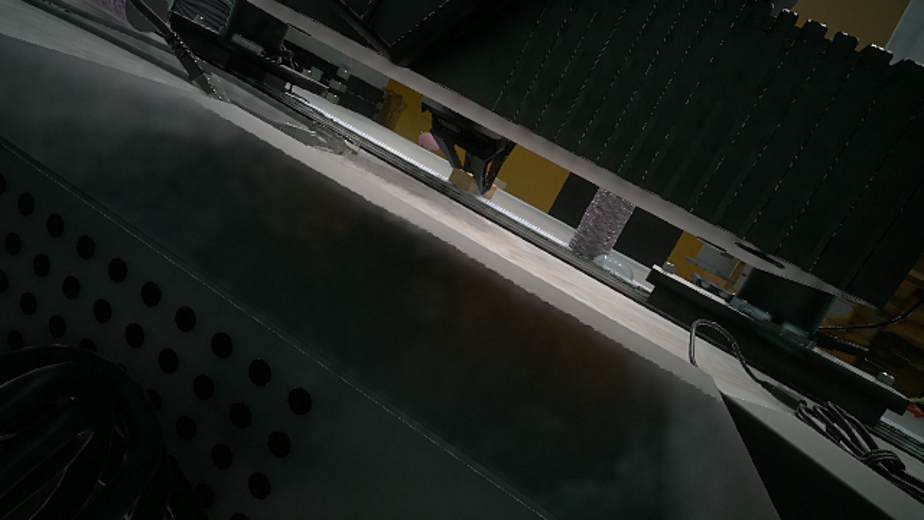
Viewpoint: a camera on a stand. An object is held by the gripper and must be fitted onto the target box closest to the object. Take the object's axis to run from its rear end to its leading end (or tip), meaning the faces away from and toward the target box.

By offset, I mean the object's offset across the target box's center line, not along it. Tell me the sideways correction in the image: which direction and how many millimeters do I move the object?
Left, 8.7 mm
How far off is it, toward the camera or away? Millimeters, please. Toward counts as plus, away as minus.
-10.5 mm
